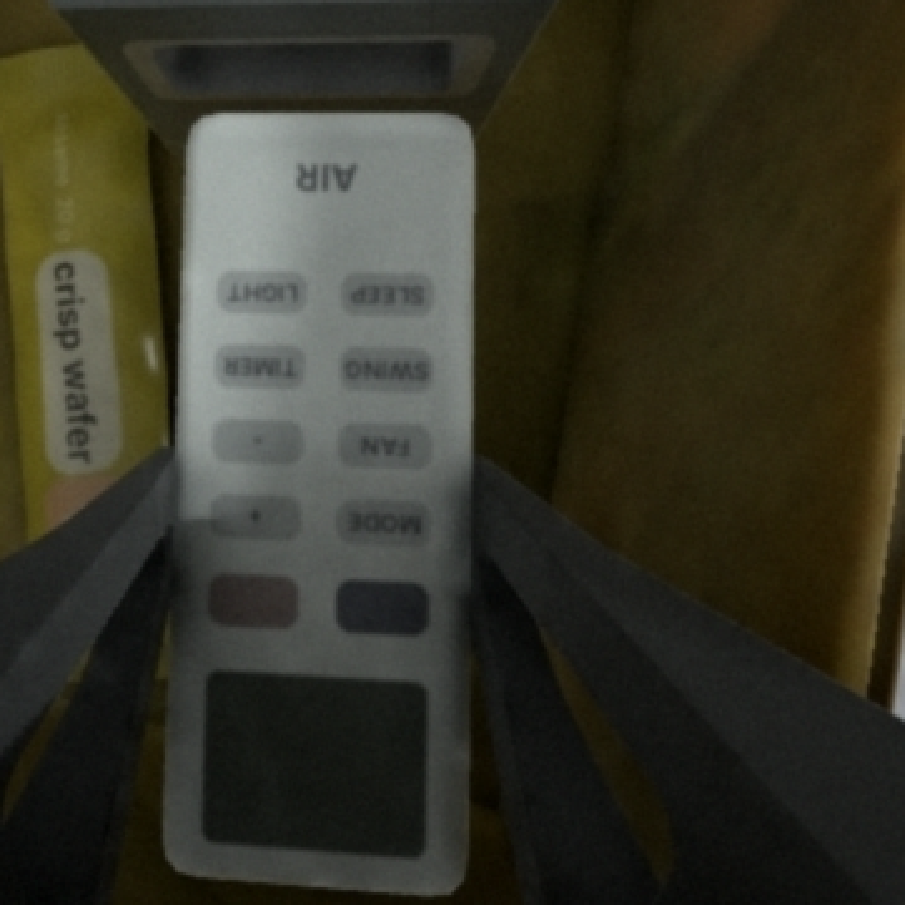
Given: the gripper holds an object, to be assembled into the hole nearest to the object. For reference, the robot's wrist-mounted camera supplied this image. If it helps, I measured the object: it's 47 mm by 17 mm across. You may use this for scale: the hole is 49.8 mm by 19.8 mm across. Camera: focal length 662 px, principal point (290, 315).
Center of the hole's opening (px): (308, 71)
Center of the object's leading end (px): (329, 125)
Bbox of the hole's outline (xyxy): [146, 40, 469, 96]
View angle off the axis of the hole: 66 degrees
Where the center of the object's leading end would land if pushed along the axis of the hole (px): (330, 78)
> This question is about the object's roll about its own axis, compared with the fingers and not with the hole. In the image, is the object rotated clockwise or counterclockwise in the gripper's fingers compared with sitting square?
counterclockwise
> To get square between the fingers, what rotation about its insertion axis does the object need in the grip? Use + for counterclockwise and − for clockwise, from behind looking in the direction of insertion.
-3°
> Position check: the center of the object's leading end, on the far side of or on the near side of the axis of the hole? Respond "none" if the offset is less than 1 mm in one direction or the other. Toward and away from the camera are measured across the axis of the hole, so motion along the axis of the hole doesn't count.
Far side
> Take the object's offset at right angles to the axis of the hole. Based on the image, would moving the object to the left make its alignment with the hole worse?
No
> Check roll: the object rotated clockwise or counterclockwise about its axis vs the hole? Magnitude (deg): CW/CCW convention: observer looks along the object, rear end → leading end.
1 degree clockwise
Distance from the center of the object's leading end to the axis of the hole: 4.6 mm
